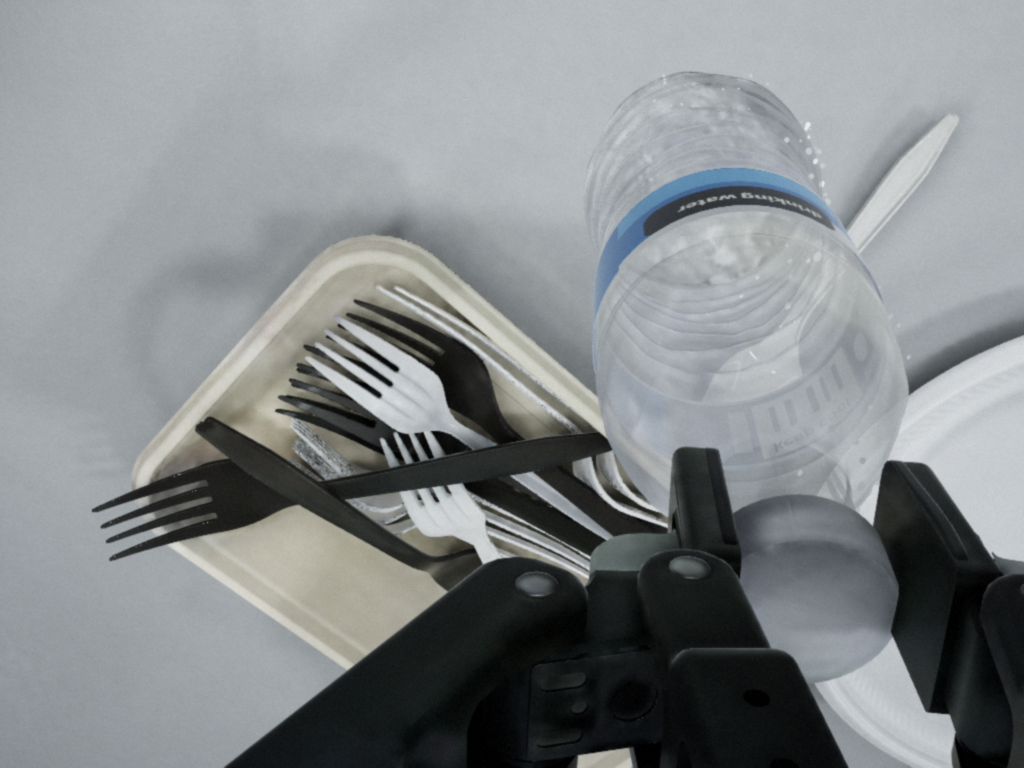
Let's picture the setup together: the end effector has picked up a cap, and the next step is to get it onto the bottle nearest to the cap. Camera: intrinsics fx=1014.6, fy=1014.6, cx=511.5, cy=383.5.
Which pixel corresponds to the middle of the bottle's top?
(782, 537)

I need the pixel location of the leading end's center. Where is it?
(789, 565)

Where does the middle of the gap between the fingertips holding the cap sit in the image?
(791, 508)

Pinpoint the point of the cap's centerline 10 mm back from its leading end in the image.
(799, 608)

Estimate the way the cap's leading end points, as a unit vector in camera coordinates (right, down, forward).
[0.08, -0.49, 0.87]

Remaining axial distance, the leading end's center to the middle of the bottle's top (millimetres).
1.0 mm

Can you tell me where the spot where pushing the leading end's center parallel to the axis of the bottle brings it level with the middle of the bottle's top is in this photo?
(788, 562)

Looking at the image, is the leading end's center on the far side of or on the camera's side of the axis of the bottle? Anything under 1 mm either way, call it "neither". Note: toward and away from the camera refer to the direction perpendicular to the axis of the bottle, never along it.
Far side

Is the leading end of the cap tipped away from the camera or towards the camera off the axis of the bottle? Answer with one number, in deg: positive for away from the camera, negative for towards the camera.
0
